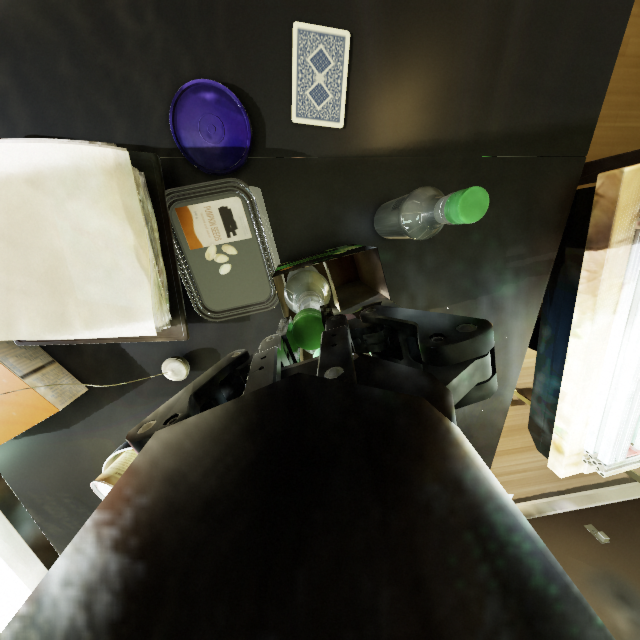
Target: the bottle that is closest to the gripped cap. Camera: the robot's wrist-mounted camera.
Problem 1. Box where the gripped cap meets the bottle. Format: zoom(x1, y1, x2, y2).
zoom(250, 270, 350, 370)
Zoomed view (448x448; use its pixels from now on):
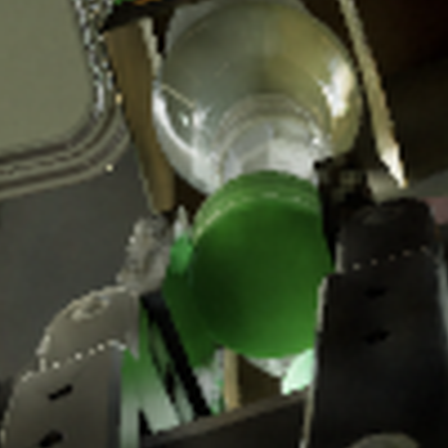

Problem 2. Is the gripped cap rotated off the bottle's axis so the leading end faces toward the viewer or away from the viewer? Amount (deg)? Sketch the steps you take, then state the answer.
Leading end at (268, 242)
10 mm back along its center line: (270, 266)
If it were straight, that would be at (273, 265)
The difference has a component of 0.0 px away from the viewer
At about 6.01 px/mm, that's 0.0 / 6.01 = 0.0 mm
Its tail end leans asin(0.0 / 10) = 0° that way
Final answer: 0 degrees

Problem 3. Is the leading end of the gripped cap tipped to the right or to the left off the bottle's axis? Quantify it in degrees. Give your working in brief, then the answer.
Leading end at (268, 242)
10 mm back along its center line: (270, 266)
If it were straight, that would be at (273, 265)
The difference has a component of 3.7 px to the left
At about 6.5 px/mm, that's 3.7 / 6.5 = 0.6 mm
Its tail end leans asin(0.6 / 10) = 3° that way, so its leading end points to the right
Final answer: right, 3 degrees

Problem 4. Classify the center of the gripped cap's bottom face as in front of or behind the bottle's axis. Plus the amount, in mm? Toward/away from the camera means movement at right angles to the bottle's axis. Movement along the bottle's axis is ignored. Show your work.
Leading end at (268, 242), bottle at (280, 191)
Gap along the axis ≈ 20.5 mm
Pushed straight on, it lands at (260, 202)
Its miss has a component of 6.3 px away from the viewer
Scale that way ≈ 5.22 px/mm
Offset = 6.3 / 5.22 = 1.2 mm
Final answer: behind, 1.2 mm

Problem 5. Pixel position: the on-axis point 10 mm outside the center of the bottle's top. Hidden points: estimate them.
(285, 209)

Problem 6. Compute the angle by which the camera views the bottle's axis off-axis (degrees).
18 degrees

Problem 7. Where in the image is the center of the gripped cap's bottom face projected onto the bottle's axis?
(290, 230)

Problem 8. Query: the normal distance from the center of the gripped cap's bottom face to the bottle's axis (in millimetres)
4.1 mm

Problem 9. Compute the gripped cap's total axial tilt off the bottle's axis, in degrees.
3 degrees
